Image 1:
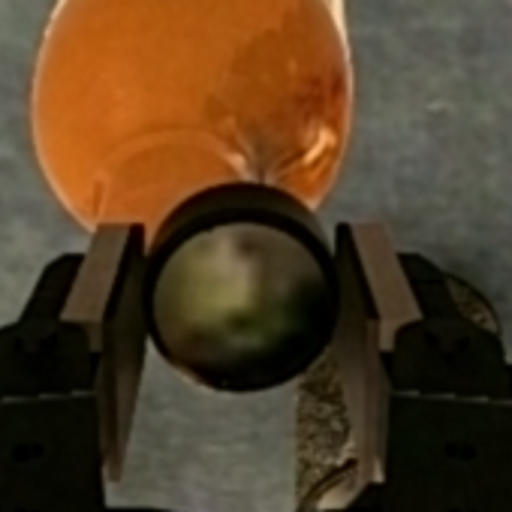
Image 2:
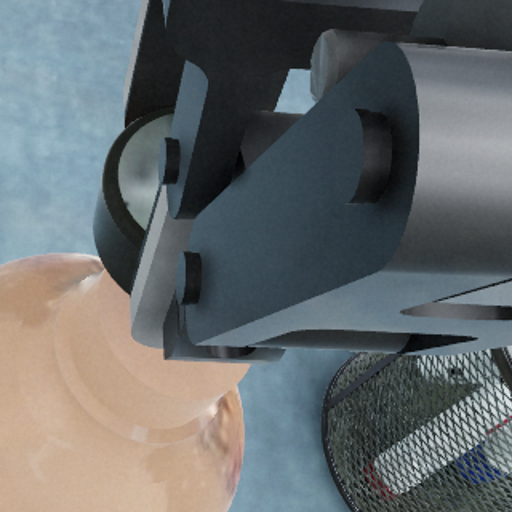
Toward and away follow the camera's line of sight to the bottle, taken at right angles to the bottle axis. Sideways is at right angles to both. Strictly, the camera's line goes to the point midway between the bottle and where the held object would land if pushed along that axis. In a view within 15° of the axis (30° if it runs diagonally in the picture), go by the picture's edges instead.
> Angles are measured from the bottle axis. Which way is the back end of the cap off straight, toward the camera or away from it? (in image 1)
Toward the camera, by 16.3°.
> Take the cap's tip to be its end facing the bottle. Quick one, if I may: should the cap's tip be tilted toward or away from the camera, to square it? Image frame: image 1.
Toward
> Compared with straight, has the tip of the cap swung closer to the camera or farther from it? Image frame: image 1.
farther
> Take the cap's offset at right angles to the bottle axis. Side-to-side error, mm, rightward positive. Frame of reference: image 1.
11 mm
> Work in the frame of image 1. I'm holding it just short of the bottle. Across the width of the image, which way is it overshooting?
To the right.
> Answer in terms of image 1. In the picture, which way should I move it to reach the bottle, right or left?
left
